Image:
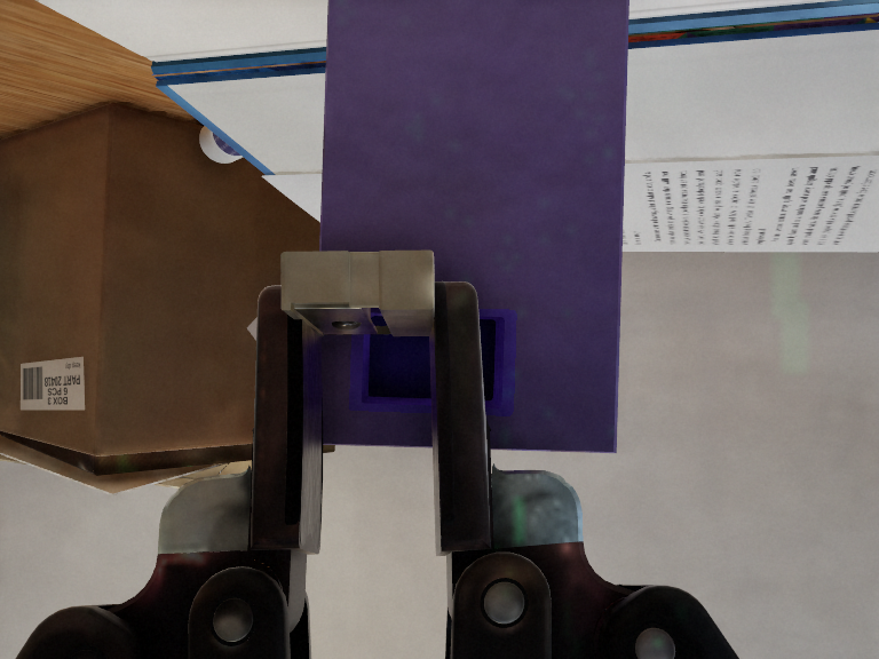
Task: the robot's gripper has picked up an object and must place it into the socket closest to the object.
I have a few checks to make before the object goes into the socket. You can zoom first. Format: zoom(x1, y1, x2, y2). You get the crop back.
zoom(150, 60, 540, 450)
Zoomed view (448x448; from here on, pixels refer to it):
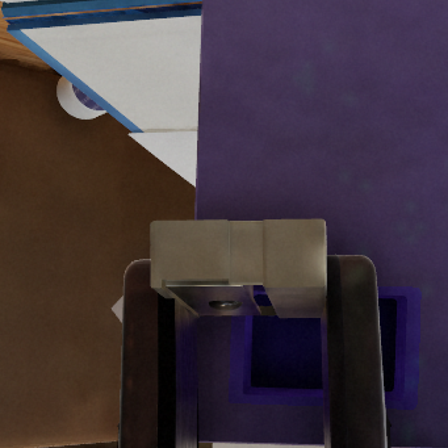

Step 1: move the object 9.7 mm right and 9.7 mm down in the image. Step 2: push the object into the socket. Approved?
No. Turn the object 2.4 deg clockwise, as seen from its tail end. Then make that move, and slide it straight in.

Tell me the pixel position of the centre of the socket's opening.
[325, 345]

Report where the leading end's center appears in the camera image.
[258, 280]

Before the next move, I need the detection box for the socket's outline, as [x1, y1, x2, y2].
[242, 290, 407, 400]

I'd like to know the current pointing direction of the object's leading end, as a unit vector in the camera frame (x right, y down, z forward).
[0.00, 0.01, 1.00]

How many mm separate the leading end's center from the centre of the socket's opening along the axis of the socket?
Hard to tell from nearly end-on: roughly 6 to 21 mm. A look from the side would help.

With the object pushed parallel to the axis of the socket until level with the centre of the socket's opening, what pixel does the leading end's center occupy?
[262, 283]

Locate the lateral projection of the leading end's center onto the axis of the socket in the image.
[325, 347]

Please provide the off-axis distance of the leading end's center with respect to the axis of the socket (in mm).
13.7
